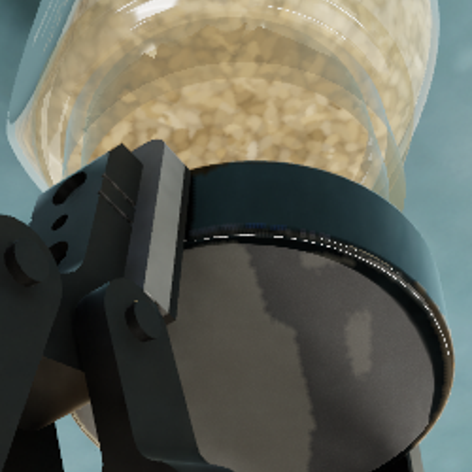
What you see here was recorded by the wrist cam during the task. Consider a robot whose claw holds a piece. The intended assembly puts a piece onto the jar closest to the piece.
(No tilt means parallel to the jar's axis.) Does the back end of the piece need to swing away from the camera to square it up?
Yes
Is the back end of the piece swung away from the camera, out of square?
No
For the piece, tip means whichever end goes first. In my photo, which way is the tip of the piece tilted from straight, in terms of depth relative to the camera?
Away from the camera
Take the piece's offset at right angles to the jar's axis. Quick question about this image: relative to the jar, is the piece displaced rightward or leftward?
It's displaced rightward.
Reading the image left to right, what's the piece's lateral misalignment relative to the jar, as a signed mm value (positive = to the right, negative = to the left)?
+1.9 mm
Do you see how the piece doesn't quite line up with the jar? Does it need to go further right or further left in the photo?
It needs to go further left.
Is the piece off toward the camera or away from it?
away
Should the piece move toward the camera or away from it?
toward
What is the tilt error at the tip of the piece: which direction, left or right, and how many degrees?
Right, 6°
